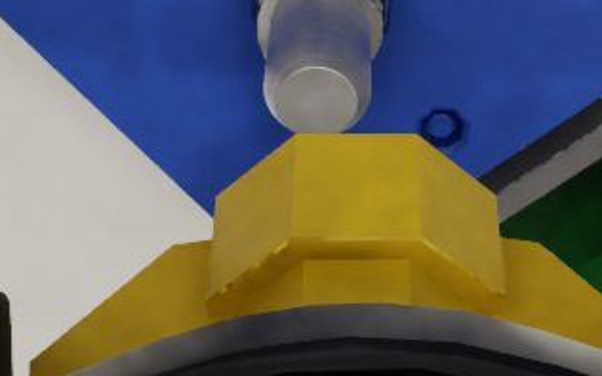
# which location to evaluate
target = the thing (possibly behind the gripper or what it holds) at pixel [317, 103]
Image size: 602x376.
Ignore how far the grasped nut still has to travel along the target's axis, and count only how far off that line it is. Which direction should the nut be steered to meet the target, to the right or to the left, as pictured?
It should be steered to the left.
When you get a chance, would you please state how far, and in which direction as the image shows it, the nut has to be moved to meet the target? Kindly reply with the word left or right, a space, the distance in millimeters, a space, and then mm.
left 6 mm
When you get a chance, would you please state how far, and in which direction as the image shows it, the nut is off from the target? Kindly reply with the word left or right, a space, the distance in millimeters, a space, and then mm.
right 6 mm
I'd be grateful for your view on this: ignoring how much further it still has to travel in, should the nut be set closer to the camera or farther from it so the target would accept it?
farther
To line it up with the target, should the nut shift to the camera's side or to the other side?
the other side
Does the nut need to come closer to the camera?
No.
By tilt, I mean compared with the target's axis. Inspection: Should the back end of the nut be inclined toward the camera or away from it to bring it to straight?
The back end should be inclined 10° toward the camera.
